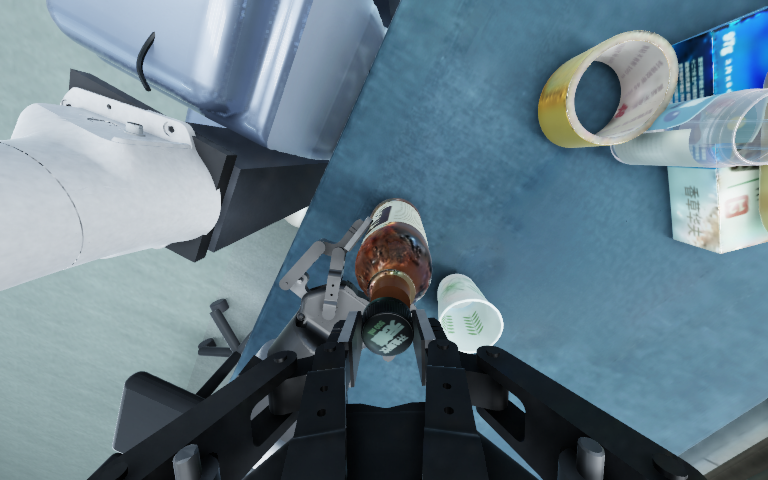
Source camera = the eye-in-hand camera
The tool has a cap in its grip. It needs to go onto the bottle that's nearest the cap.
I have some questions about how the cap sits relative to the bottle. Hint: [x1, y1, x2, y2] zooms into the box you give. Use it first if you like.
[330, 280, 430, 380]
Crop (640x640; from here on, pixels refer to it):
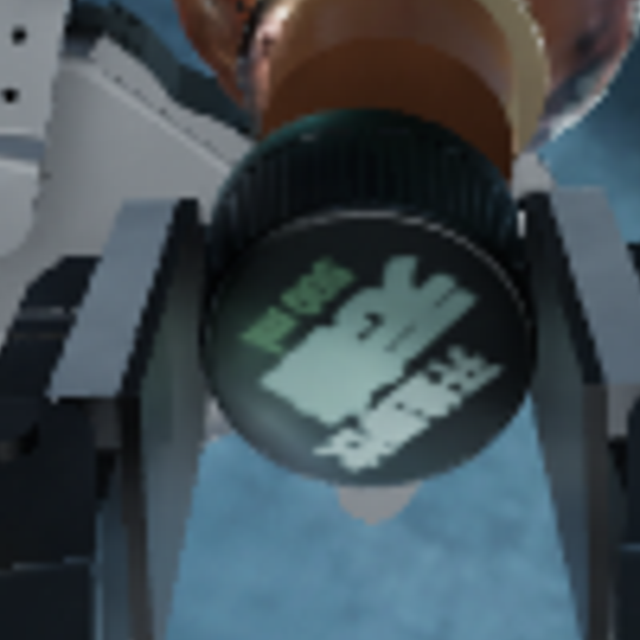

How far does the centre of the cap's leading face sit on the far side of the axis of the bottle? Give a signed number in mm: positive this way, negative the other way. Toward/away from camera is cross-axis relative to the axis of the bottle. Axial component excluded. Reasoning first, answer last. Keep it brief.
Leading end at [364, 246], bottle at [385, 152]
Gap along the axis ≈ 3.0 mm
Pushed straight on, it lands at [367, 227]
Its miss has a component of 77.3 px to the far side
Scale that way ≈ 8.71 px/mm
Offset = 77.3 / 8.71 = 8.9 mm
Answer: 8.9

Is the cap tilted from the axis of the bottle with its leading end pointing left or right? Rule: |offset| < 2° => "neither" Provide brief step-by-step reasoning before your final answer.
Leading end at [364, 246]
10 mm back along its center line: [364, 310]
If it were straight, that would be at [355, 312]
The difference has a component of 9.2 px right
At about 10.94 px/mm, that's 9.2 / 10.94 = 0.8 mm
Its back end leans asin(0.8 / 10) = 5° that way, so its leading end points left
Answer: Left
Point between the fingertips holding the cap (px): [365, 326]
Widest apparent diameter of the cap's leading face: 315 px
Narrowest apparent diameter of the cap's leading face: 271 px
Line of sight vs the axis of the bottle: 33°
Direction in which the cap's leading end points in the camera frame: [0.01, -0.29, 0.96]
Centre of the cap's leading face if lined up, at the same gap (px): [383, 169]
